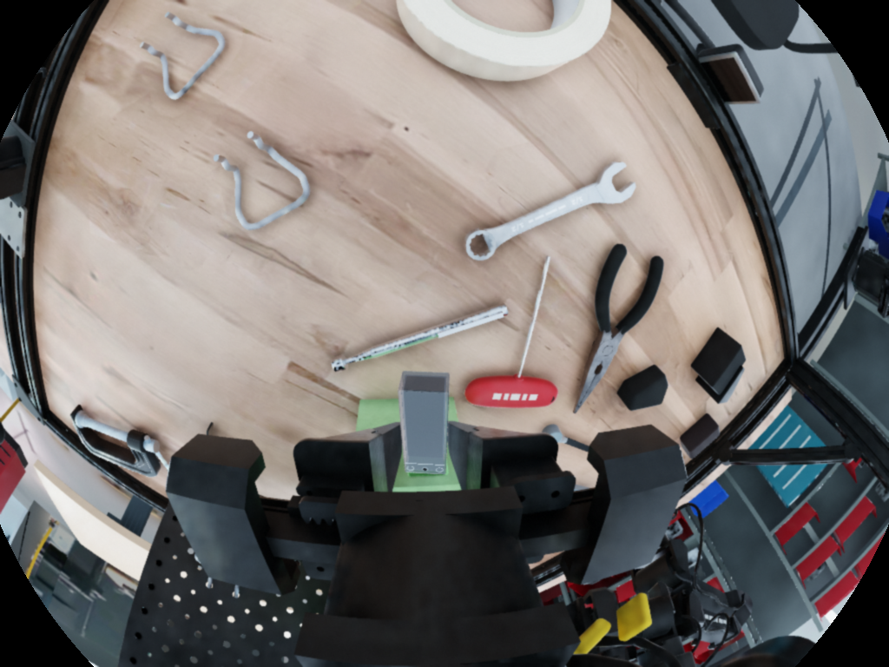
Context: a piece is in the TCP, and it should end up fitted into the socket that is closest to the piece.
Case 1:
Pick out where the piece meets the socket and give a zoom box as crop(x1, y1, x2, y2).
crop(340, 320, 510, 490)
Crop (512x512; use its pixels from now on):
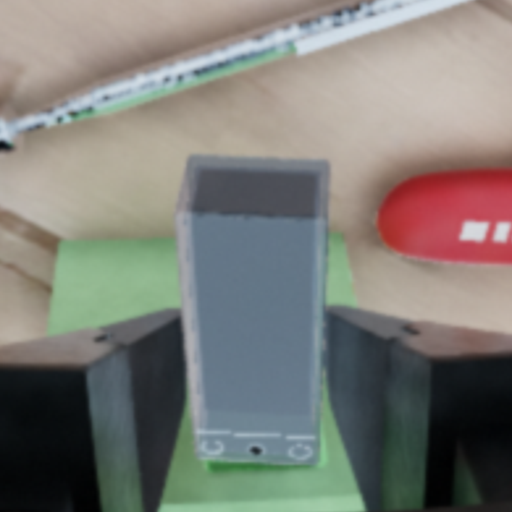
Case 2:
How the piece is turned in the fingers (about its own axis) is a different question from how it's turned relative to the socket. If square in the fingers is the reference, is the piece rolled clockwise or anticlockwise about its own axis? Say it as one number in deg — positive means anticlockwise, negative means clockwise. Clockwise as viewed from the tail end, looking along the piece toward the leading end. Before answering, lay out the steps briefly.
Across its leading end, its midline runs from (199, 429) to (320, 435)
Square in the fingers, that would run from (199, 433) to (320, 430)
So it's rolled about 6° clockwise
Answer: -6
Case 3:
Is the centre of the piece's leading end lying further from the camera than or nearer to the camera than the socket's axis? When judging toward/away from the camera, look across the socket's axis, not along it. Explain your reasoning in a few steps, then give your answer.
Leading end at (259, 432), socket at (263, 436)
Gap along the axis ≈ 10.5 mm
Pushed straight in, it lands at (260, 462)
Its miss has a component of 27.0 px nearer to the camera
Scale that way ≈ 3.63 px/mm
Offset = 27.0 / 3.63 = 7.4 mm
Answer: Nearer
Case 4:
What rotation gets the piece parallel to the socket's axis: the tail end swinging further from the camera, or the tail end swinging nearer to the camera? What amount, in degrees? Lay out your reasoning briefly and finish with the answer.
Leading end at (259, 432)
50 mm back along its center line: (255, 249)
If it were straight, that would be at (259, 250)
The difference has a component of 0.9 px further from the camera
At about 3.82 px/mm, that's 0.9 / 3.82 = 0.2 mm
Its tail end leans asin(0.2 / 50) = 0° that way
Answer: 0 degrees
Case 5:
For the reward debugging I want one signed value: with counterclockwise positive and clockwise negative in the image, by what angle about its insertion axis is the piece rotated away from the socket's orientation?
-8°
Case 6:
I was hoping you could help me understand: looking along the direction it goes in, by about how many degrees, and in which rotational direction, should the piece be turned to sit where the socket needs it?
8° counterclockwise
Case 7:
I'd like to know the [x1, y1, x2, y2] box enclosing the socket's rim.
[202, 400, 328, 472]
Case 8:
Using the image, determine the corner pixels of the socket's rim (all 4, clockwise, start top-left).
(202, 406), (318, 400), (328, 466), (204, 472)
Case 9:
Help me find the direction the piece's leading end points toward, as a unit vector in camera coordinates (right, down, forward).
[-0.02, 0.88, 0.48]
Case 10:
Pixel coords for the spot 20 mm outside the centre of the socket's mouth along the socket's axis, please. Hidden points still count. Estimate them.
(263, 375)
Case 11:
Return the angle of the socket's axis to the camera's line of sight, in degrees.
38 degrees
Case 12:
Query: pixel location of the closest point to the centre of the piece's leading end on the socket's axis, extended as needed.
(263, 405)
